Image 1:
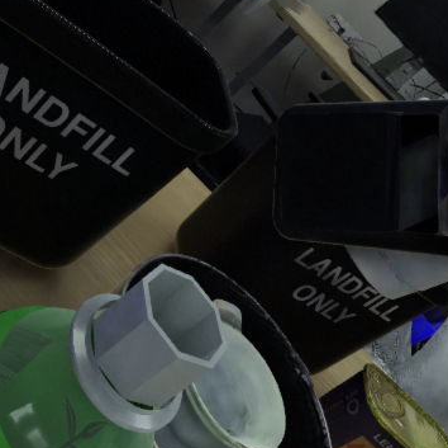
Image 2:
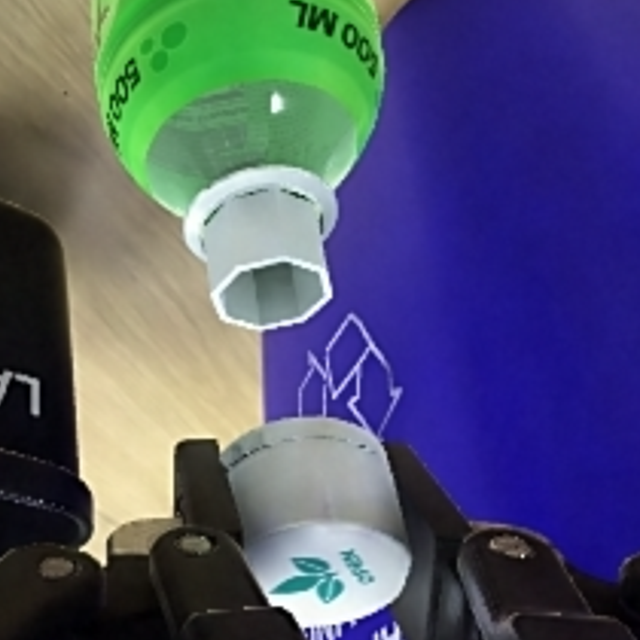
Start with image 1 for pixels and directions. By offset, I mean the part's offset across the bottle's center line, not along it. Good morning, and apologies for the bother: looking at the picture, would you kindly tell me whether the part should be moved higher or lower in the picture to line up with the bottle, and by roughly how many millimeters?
Higher, by 5.9 mm

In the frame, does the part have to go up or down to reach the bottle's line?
It has to go up in the frame.

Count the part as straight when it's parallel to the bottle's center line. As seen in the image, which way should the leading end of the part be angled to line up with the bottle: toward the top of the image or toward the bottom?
bottom

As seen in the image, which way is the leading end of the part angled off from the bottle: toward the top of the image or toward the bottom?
top
